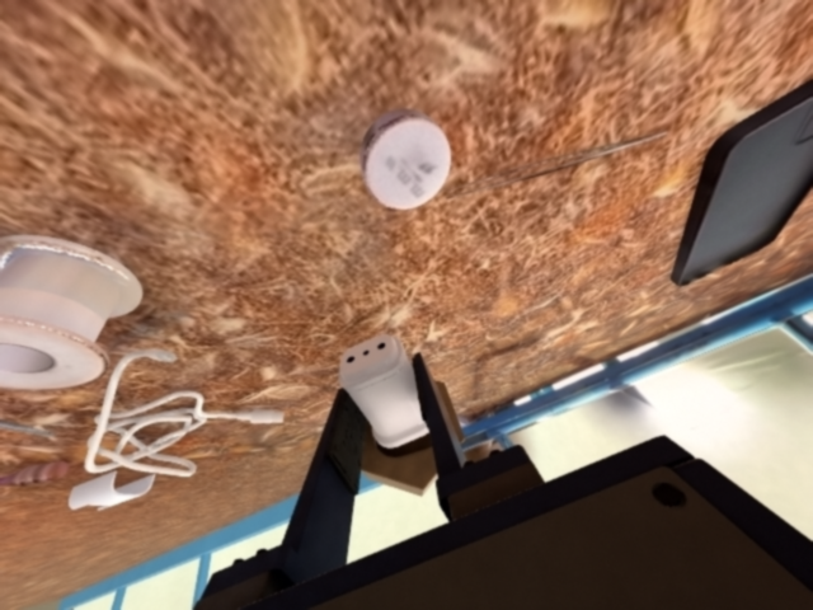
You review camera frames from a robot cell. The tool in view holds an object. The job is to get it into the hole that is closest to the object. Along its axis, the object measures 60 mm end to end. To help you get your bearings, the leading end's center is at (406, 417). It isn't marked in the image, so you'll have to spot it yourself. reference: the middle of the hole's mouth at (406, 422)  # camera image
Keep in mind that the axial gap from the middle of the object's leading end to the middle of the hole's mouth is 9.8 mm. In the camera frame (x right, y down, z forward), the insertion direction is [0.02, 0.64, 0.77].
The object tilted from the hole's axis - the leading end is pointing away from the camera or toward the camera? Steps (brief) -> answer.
Leading end at (406, 417)
50 mm back along its center line: (373, 364)
If it were straight, that would be at (404, 385)
The difference has a component of 26.9 px away from the camera
At about 1.76 px/mm, that's 26.9 / 1.76 = 15.3 mm
Its back end leans asin(15.3 / 50) = 18° that way, so its leading end points toward the camera
Final answer: toward
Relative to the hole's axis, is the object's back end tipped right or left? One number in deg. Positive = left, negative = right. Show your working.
Leading end at (406, 417)
50 mm back along its center line: (373, 364)
If it were straight, that would be at (404, 385)
The difference has a component of 30.7 px left
At about 1.9 px/mm, that's 30.7 / 1.9 = 16.2 mm
Its back end leans asin(16.2 / 50) = 19° that way, so its leading end points right
Final answer: +19
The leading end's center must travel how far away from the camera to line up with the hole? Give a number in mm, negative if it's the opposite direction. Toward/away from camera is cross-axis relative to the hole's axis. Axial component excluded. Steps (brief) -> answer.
Leading end at (406, 417), hole at (406, 422)
Gap along the axis ≈ 9.8 mm
Pushed straight in, it lands at (406, 422)
Its miss has a component of 0.3 px toward the camera
Scale that way ≈ 1.55 px/mm
Offset = 0.3 / 1.55 = 0.2 mm
Final answer: +0.2
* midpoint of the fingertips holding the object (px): (388, 389)
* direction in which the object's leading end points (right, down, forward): [0.36, 0.79, 0.50]
